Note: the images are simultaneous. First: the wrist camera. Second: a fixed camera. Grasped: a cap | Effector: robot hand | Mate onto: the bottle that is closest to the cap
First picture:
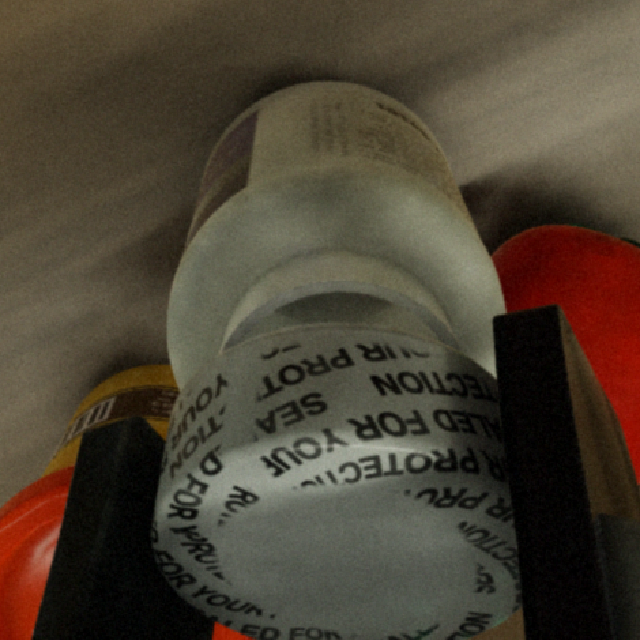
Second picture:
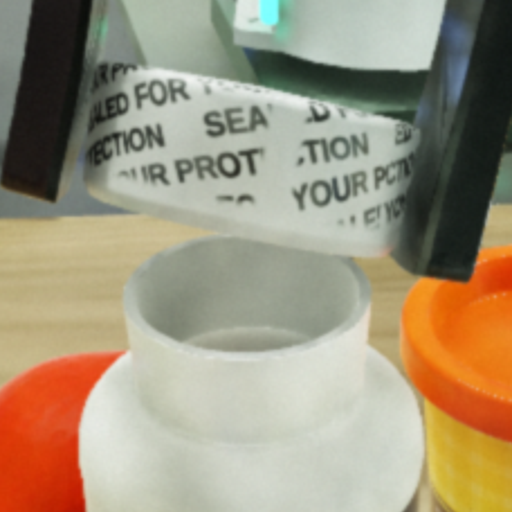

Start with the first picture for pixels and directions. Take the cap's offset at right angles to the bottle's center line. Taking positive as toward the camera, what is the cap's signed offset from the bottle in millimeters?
+2.0 mm
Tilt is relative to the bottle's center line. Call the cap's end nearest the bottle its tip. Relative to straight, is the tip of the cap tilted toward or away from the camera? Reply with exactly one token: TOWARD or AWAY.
TOWARD
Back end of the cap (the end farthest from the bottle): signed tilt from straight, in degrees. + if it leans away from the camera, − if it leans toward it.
26°
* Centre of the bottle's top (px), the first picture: [341, 405]
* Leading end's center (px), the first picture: [343, 429]
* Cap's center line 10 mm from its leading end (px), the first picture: [343, 508]
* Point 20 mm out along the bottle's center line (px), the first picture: [347, 492]
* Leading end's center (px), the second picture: [238, 226]
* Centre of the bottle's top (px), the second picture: [246, 289]
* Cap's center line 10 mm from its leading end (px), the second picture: [254, 145]
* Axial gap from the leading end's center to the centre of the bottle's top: 10.0 mm
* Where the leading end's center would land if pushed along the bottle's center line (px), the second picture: [240, 296]
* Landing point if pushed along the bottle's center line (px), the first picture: [340, 389]
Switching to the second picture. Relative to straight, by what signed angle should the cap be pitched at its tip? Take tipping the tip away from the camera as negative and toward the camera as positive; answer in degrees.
-23°
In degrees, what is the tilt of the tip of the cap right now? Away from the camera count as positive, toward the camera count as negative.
-23°
